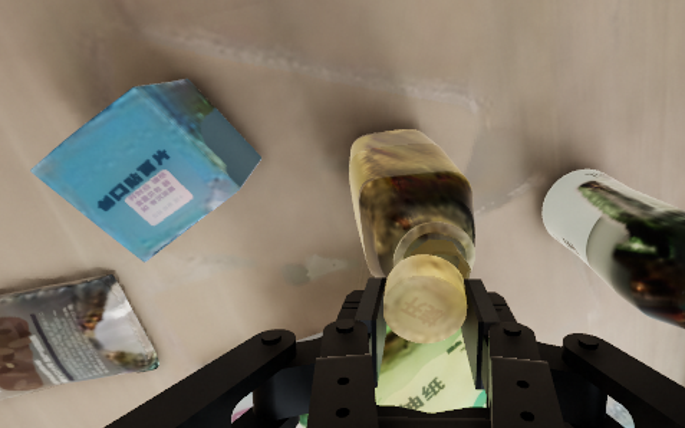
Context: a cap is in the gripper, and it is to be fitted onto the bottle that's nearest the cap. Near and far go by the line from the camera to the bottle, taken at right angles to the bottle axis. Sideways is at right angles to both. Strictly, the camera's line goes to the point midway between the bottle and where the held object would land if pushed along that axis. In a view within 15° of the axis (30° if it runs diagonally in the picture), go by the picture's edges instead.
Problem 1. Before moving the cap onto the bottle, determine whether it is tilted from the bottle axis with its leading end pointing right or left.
Right
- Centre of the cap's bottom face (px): (424, 287)
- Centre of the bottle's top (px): (441, 277)
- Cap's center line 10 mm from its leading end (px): (425, 303)
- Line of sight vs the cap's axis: 33°
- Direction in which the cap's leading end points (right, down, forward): [-0.01, -0.36, 0.93]
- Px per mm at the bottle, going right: 2.5
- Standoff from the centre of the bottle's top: 5.7 mm
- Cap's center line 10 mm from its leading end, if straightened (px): (430, 302)
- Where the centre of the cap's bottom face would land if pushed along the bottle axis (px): (421, 279)
